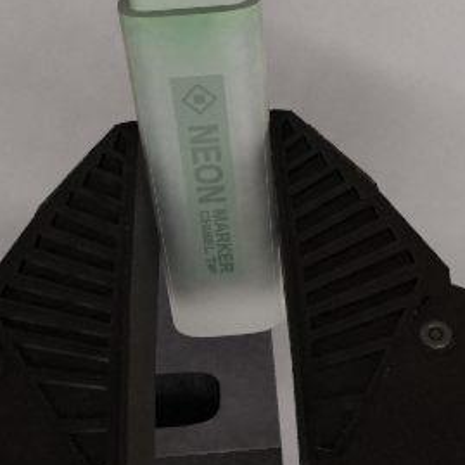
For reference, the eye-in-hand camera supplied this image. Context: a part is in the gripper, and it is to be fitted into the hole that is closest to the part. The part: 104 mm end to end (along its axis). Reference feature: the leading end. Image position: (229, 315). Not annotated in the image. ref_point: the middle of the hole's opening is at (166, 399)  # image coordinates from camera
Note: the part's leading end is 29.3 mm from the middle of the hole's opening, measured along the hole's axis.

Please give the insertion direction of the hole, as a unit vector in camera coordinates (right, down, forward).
[0.04, 0.80, 0.59]
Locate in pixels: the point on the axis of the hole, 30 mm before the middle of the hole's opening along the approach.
(150, 309)
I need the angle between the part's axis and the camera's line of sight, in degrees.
45
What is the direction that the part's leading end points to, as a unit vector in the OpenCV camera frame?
[0.06, 0.80, 0.60]
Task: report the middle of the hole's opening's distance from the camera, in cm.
21.5 cm
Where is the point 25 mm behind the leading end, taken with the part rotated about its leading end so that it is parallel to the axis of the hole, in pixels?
(219, 226)
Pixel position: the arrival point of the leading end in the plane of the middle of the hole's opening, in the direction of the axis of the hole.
(238, 403)
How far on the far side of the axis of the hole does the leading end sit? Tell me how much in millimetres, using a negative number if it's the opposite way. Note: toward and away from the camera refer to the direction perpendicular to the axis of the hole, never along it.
-5
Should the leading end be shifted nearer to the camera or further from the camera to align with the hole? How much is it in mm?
5 mm further
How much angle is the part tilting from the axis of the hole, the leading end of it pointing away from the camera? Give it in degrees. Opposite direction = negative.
0
